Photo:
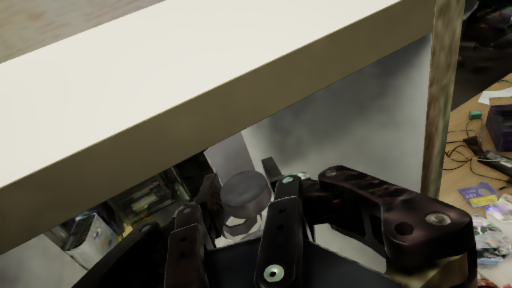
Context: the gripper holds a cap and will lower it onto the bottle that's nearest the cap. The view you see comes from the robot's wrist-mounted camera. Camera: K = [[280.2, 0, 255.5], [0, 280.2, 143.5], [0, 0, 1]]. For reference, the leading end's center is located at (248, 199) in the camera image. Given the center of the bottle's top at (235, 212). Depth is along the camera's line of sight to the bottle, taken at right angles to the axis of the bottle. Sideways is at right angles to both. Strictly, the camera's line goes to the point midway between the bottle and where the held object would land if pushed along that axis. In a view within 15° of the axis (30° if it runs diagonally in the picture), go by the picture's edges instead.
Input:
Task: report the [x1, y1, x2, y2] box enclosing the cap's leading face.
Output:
[226, 182, 271, 219]

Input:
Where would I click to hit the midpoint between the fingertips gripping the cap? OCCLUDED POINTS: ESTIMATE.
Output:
(244, 179)

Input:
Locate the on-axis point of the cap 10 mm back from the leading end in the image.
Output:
(243, 188)

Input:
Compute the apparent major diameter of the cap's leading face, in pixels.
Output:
48 px

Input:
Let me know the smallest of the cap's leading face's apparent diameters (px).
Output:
33 px

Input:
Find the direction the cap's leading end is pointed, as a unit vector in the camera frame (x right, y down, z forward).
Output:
[0.29, 0.78, 0.56]

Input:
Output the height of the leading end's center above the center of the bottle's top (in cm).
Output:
0.3 cm

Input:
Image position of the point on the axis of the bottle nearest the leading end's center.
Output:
(234, 208)

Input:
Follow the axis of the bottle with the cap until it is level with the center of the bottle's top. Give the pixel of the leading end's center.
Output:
(250, 203)

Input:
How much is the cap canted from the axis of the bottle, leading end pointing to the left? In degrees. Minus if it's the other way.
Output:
-1

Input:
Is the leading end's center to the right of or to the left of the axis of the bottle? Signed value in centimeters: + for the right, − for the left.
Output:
1.0
